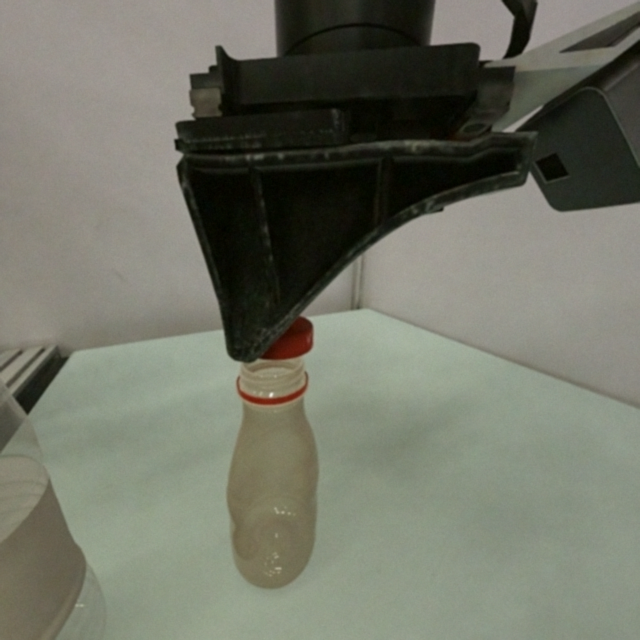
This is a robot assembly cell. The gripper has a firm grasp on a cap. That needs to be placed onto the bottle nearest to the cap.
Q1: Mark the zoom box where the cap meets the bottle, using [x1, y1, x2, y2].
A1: [210, 290, 340, 420]
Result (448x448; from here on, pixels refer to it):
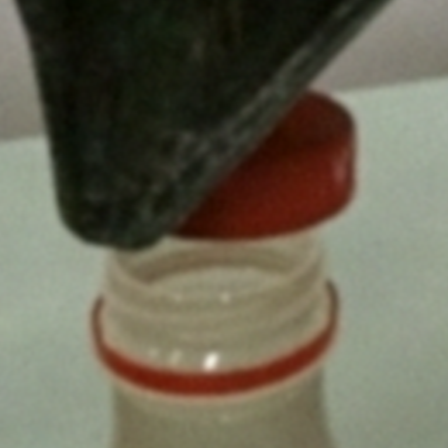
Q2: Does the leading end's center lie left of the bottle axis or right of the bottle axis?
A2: right
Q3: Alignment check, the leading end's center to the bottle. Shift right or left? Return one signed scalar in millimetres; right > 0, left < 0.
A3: -2.7
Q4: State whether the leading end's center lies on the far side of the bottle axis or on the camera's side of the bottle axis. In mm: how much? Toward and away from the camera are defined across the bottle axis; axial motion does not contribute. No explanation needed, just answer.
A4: far side, 1.3 mm
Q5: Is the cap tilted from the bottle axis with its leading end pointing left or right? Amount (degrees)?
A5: left, 1 deg
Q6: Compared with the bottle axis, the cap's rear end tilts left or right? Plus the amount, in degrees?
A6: right, 1 deg
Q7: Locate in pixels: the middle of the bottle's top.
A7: (216, 242)
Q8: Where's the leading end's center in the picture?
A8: (231, 184)
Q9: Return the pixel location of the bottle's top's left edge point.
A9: (104, 248)
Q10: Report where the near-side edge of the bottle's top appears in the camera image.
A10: (216, 298)
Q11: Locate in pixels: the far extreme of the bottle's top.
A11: (216, 198)
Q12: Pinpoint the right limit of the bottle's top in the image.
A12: (323, 237)
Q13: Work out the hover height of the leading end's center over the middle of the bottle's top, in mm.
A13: 9.6 mm
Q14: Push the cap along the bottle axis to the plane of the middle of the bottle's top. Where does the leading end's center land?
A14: (232, 238)
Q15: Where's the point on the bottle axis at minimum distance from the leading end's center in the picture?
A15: (214, 188)
